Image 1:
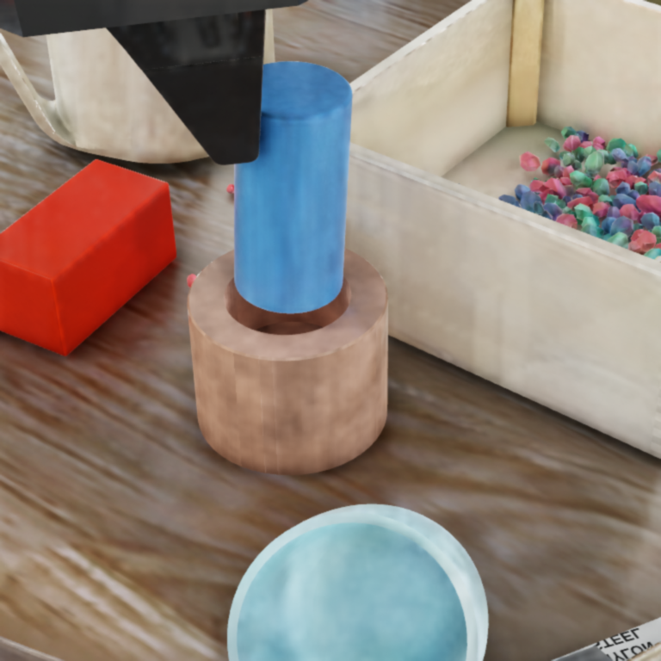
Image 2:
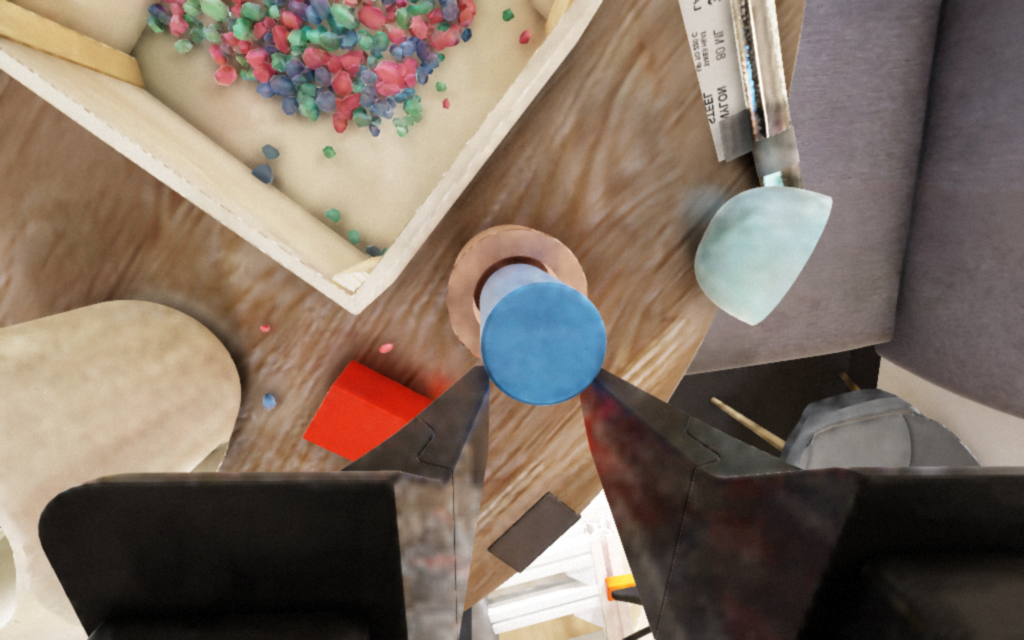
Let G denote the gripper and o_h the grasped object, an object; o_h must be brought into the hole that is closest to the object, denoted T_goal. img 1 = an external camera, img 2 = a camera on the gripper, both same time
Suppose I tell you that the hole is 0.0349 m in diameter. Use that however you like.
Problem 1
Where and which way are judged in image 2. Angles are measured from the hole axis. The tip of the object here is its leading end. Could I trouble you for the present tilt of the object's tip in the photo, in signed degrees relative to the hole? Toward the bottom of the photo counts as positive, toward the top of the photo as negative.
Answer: +3°
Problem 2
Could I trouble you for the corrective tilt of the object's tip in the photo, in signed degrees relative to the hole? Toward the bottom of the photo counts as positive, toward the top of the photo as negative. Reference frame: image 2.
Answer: -3°
